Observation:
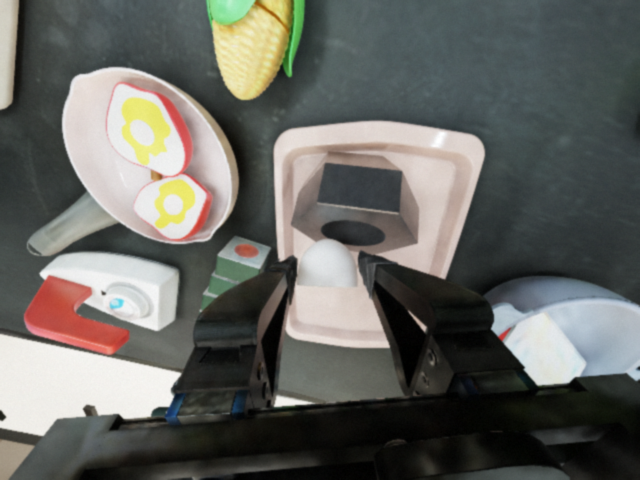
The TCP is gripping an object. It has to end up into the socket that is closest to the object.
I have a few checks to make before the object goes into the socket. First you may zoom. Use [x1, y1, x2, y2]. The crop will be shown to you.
[230, 130, 420, 320]
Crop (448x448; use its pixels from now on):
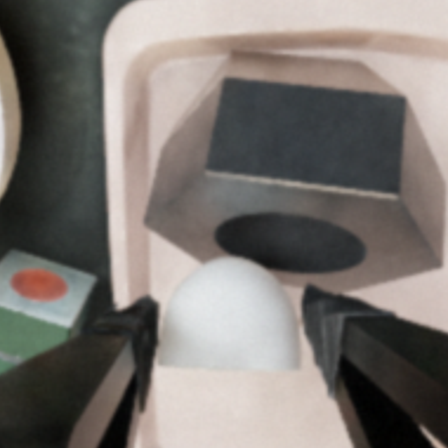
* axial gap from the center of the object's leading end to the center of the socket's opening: 4 mm
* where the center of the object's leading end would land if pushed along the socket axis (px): x=234, y=243
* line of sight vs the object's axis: 80°
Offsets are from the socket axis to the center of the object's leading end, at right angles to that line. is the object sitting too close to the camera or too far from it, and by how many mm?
too far from the camera, 4 mm
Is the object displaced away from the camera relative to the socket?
Yes
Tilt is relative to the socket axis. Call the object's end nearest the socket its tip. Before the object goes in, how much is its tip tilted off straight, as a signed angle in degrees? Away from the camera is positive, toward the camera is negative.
-10°
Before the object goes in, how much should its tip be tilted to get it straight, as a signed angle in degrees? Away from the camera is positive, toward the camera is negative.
+10°
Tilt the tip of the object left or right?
Right
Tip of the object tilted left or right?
Left
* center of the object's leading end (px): x=231, y=257
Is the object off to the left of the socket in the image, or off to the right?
It's off to the left.
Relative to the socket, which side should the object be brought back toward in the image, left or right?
Right
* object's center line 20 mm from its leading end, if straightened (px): x=219, y=327
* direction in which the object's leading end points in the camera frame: [0.03, -0.98, 0.18]
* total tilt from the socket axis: 12°
